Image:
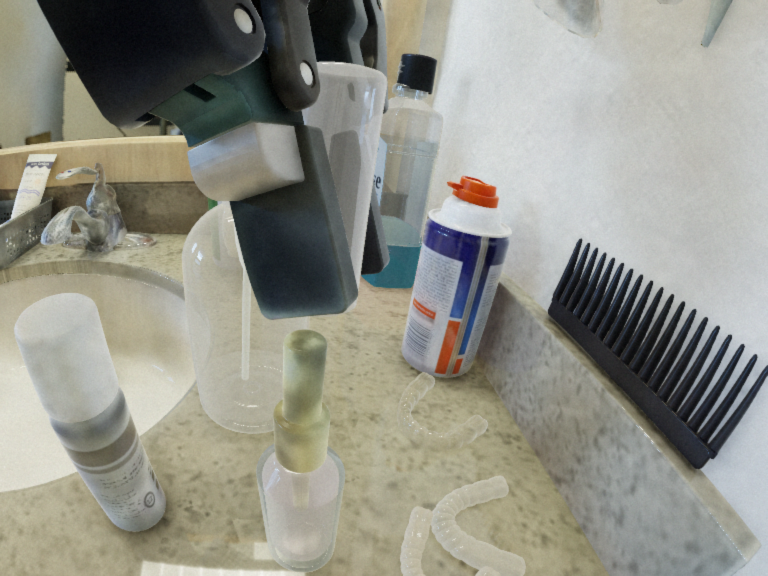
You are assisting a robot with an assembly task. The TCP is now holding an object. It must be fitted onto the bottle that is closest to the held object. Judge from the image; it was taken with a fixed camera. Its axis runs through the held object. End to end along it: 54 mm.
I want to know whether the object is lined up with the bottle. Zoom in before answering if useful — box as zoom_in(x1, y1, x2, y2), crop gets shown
zoom_in(160, 50, 480, 370)
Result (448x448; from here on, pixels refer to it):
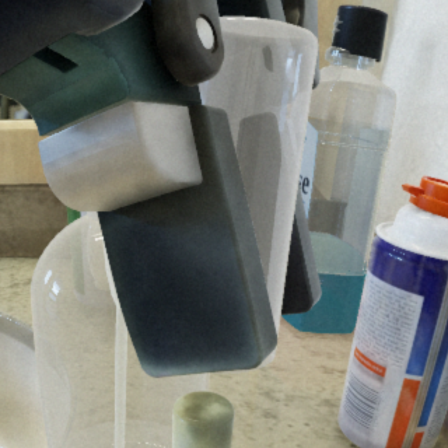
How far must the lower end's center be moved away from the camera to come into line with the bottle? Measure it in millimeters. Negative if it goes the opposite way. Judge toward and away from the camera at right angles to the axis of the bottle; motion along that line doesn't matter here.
0.6
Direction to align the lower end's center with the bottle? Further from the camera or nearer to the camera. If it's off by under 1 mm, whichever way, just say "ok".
ok
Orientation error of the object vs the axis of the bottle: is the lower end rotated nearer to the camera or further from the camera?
Nearer
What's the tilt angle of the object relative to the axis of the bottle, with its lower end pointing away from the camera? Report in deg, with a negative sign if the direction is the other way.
-4
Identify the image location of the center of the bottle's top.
(204, 405)
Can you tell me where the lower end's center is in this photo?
(217, 346)
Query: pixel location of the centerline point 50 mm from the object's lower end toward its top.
(248, 52)
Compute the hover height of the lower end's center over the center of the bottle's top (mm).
13.3 mm
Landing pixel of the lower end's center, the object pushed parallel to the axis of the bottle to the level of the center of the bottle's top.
(213, 408)
